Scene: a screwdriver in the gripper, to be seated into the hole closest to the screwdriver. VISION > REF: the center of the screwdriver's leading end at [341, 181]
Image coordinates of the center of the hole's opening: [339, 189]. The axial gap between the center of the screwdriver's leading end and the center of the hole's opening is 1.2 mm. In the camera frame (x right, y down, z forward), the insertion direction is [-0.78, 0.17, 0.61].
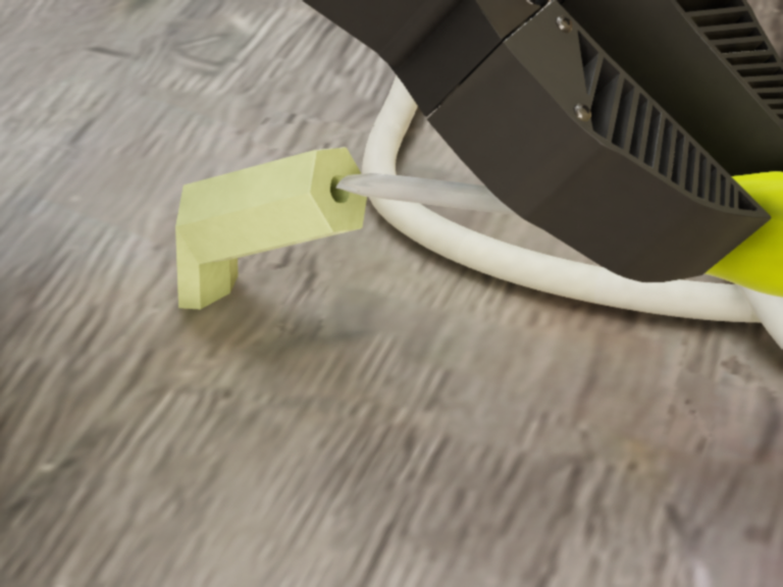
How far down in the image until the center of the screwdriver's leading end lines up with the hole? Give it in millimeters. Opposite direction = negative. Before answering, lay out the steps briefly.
Leading end at [341, 181], hole at [339, 189]
Gap along the axis ≈ 1.2 mm
Pushed straight in, it lands at [337, 182]
Its miss has a component of 7.1 px up in the image
Scale that way ≈ 4.4 px/mm
Offset = 7.1 / 4.4 = 1.6 mm
Answer: 1.6

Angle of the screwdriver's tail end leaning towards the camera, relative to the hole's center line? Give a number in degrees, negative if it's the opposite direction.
-5

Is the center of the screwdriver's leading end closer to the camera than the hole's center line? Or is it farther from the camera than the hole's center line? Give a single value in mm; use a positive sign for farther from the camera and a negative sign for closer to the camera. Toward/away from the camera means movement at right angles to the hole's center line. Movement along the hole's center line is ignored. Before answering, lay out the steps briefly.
Leading end at [341, 181], hole at [339, 189]
Gap along the axis ≈ 1.2 mm
Pushed straight in, it lands at [337, 182]
Its miss has a component of 0.4 px closer to the camera
Scale that way ≈ 2.72 px/mm
Offset = 0.4 / 2.72 = 0.1 mm
Answer: -0.1

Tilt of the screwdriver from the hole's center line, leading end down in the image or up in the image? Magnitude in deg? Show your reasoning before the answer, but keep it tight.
Leading end at [341, 181]
50 mm back along its center line: [537, 204]
If it were straight, that would be at [519, 136]
The difference has a component of 71.4 px down in the image
At about 4.64 px/mm, that's 71.4 / 4.64 = 15.4 mm
Its tail end leans asin(15.4 / 50) = 18° that way, so its leading end points up in the image
Answer: up, 18°
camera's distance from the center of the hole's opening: 55.0 cm
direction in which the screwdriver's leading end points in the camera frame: [-0.86, -0.12, 0.50]
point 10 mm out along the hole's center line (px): [373, 180]
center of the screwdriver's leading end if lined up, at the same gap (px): [343, 188]
